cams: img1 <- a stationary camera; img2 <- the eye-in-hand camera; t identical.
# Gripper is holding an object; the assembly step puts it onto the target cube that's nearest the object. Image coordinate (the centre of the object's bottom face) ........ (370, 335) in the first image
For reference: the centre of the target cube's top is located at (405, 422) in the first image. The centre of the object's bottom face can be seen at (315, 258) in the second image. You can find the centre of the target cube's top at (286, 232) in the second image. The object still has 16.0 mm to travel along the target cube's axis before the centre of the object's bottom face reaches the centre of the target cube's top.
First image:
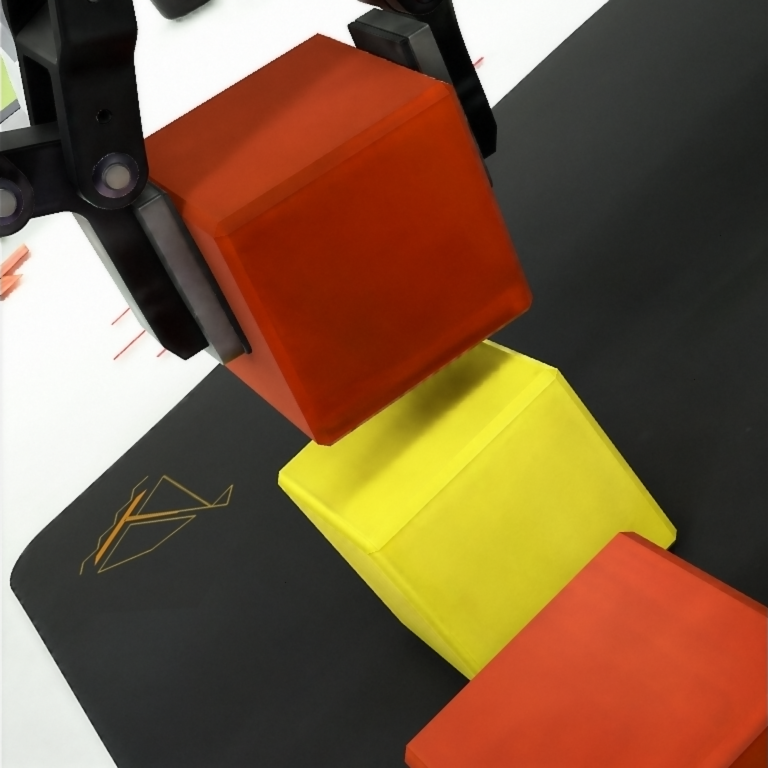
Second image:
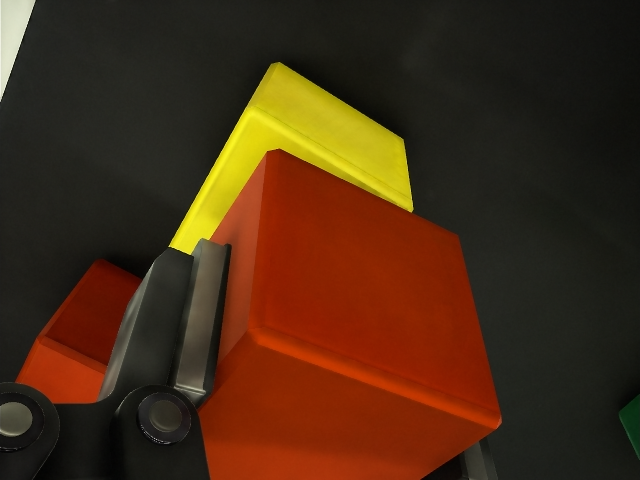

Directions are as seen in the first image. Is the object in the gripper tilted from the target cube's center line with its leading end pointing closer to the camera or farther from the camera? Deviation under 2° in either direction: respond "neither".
farther
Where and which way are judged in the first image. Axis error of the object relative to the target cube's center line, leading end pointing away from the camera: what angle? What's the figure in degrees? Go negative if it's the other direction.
+8
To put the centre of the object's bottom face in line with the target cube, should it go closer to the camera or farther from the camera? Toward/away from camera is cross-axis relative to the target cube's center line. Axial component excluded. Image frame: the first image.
closer
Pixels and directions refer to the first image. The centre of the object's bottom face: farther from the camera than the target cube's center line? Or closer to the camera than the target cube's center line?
farther
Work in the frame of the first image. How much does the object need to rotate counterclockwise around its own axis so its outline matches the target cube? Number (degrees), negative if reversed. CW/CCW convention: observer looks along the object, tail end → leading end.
0
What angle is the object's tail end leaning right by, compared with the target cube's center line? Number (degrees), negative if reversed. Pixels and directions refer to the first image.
+12
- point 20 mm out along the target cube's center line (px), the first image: (346, 351)
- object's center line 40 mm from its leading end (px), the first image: (293, 165)
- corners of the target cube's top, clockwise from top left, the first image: (273, 473), (438, 316), (553, 365), (365, 547)
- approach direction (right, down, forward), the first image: [0.57, 0.70, 0.44]
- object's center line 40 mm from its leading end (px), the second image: (313, 404)
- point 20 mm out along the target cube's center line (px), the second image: (276, 272)
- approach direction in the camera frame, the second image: [0.07, -0.48, 0.87]
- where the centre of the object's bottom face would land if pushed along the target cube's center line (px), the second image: (319, 227)
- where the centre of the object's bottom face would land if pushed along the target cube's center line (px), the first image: (416, 392)
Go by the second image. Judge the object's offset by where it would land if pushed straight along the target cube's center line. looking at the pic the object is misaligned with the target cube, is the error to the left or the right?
to the right
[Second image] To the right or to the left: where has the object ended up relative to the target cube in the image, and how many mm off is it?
To the right, 8.4 mm
